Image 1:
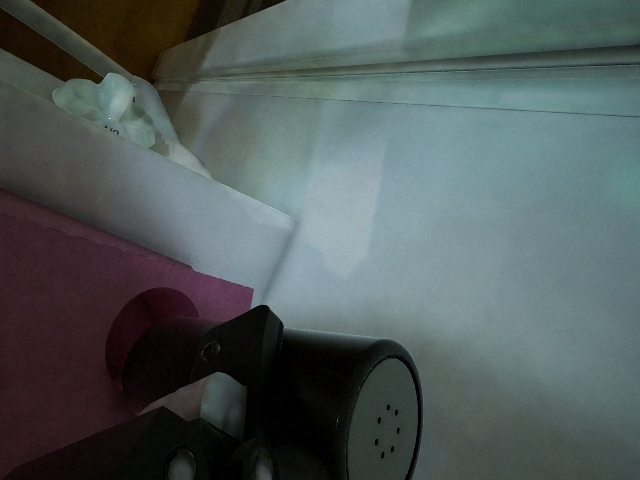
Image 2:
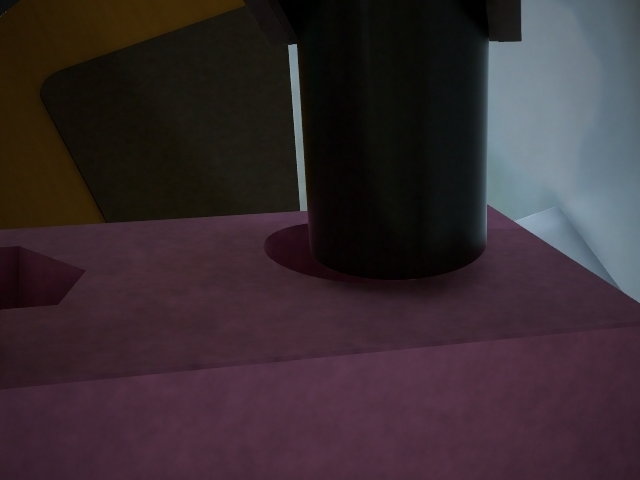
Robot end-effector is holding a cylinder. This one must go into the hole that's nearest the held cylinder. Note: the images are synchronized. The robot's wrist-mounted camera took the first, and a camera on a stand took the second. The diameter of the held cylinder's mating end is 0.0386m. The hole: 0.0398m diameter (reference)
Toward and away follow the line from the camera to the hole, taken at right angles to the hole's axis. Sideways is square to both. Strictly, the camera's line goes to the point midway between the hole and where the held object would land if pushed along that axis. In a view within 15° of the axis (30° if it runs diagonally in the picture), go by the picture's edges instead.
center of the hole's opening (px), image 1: (159, 341)
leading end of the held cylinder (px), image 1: (173, 367)
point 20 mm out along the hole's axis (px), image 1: (195, 347)
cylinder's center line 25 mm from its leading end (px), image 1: (214, 379)
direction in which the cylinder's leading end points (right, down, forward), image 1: [-0.77, 0.05, 0.63]
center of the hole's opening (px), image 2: (354, 250)
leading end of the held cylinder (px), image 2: (397, 244)
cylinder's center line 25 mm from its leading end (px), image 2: (395, 133)
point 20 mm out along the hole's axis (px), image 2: (361, 163)
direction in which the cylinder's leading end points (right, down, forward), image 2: [0.04, 0.92, 0.39]
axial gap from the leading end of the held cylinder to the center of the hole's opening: 4.1 mm
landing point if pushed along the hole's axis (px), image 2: (396, 262)
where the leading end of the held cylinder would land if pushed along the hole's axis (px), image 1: (167, 365)
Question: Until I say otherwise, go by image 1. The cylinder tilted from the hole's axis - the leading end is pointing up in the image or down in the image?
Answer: up
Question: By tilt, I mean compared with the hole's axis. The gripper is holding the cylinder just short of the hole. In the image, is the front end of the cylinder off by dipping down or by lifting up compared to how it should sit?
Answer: up
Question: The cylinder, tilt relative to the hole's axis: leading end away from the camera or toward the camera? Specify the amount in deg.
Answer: 7 deg away
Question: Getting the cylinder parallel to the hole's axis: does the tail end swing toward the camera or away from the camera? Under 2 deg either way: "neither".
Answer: away
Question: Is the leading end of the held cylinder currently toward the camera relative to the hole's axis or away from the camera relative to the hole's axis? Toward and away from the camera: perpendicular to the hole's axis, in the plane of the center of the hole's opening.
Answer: away
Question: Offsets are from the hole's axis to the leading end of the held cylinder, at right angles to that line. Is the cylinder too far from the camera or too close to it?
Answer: Too far from the camera, by 6.9 mm.
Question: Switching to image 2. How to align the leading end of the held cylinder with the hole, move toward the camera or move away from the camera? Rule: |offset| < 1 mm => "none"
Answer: away
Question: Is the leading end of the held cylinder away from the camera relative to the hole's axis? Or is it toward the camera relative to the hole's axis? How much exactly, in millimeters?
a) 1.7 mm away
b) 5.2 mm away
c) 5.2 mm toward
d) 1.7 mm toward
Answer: c
